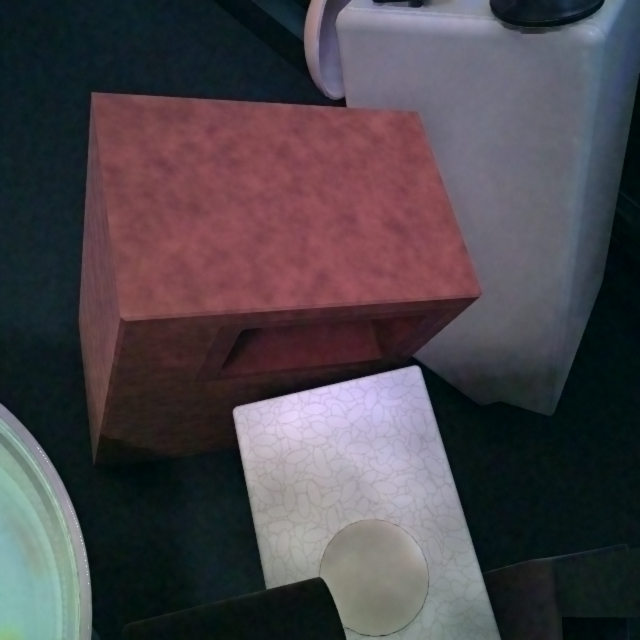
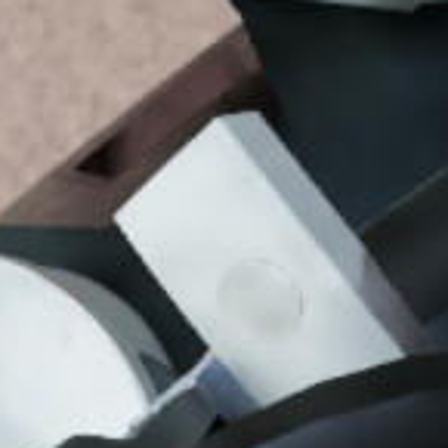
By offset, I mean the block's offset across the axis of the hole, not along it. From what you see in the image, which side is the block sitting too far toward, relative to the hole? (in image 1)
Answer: The left

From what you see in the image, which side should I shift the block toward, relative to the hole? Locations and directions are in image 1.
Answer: The right

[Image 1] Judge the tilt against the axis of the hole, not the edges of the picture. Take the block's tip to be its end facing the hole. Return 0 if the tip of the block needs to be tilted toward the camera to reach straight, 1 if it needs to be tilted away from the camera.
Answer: 1

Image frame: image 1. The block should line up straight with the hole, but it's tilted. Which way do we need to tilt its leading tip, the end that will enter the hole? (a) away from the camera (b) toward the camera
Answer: a

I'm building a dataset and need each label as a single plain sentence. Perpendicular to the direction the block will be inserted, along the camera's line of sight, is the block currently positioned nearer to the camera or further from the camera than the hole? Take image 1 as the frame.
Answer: It is positioned further from the camera.
